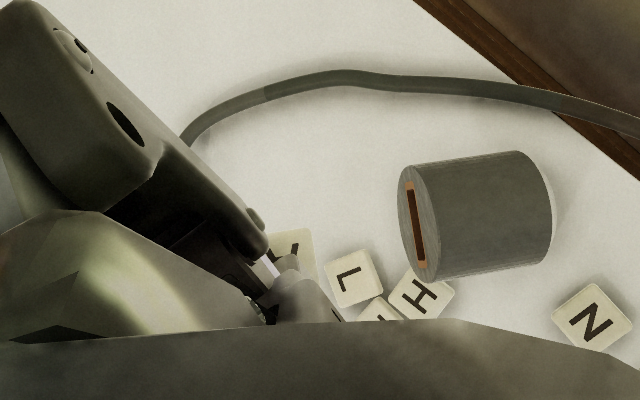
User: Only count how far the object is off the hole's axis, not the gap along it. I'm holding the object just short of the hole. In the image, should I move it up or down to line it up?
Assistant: up
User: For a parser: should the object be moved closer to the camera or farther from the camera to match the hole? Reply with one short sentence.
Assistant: It should be moved farther from the camera.
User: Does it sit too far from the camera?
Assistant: No.
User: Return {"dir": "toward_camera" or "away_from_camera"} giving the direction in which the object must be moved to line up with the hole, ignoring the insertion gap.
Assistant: {"dir": "away_from_camera"}
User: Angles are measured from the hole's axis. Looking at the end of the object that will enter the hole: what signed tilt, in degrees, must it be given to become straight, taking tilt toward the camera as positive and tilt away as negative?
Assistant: 14°
